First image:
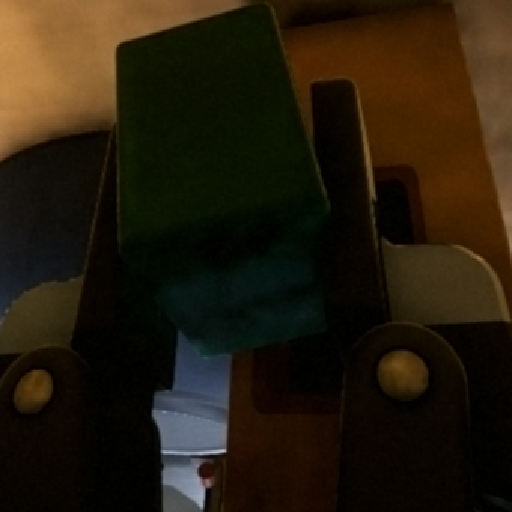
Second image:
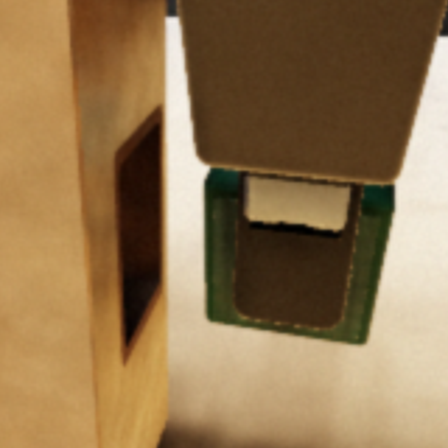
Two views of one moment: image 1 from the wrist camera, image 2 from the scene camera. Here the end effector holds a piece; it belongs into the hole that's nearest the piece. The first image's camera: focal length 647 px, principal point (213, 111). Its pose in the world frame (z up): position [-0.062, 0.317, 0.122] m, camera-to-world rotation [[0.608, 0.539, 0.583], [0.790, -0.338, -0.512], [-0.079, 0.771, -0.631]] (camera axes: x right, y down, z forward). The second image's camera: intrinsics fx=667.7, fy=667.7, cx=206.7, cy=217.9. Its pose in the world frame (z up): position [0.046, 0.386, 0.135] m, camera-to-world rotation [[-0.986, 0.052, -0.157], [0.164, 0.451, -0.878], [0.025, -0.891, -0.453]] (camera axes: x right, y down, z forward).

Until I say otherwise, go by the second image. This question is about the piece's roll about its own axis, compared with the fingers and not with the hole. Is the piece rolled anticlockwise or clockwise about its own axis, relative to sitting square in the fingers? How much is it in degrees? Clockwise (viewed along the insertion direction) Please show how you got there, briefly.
Across its leading end, its midline runs from (214, 147) to (215, 285)
Square in the fingers, that would run from (218, 140) to (212, 294)
So it's rolled about 10° anticlockwise
=> Anticlockwise, 10°
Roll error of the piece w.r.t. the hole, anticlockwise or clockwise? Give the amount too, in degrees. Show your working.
Across its leading end, its midline runs from (214, 147) to (215, 285)
Matched to the hole, that would run from (218, 139) to (212, 295)
So it's rolled about 12° anticlockwise
=> Anticlockwise, 12°
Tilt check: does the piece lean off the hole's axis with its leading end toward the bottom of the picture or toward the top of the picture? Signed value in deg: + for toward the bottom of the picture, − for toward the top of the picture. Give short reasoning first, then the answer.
Leading end at (215, 222)
30 mm back along its center line: (353, 240)
If it were straight, that would be at (353, 238)
The difference has a component of 2.0 px toward the bottom of the picture
At about 4.69 px/mm, that's 2.0 / 4.69 = 0.4 mm
Its back end leans asin(0.4 / 30) = 1° that way, so its leading end points toward the top of the picture
=> -1
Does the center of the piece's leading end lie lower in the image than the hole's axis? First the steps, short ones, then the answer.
Leading end at (215, 222), hole at (142, 233)
Gap along the axis ≈ 13.0 mm
Pushed straight in, it lands at (158, 215)
Its miss has a component of 19.4 px toward the top of the picture
Scale that way ≈ 4.64 px/mm
Offset = 19.4 / 4.64 = 4.2 mm
=> No
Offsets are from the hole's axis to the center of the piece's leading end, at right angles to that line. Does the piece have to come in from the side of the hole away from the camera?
Yes
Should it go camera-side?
Yes.
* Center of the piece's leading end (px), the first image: (258, 238)
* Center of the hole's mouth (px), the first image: (340, 277)
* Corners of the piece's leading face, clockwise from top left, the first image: (180, 169), (306, 135), (360, 327), (200, 364)
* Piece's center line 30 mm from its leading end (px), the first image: (213, 134)
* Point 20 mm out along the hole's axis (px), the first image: (323, 222)
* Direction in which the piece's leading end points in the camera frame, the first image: [0.27, 0.63, 0.73]
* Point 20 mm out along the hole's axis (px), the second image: (238, 244)
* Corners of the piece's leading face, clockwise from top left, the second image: (227, 116), (226, 251), (203, 324), (200, 183)
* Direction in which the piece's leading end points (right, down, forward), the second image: [-0.98, -0.13, 0.18]
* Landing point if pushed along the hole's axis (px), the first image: (274, 271)
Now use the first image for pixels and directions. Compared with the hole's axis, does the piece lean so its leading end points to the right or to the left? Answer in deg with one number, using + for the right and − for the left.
-1
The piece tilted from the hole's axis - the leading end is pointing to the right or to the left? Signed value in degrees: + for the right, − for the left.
-1
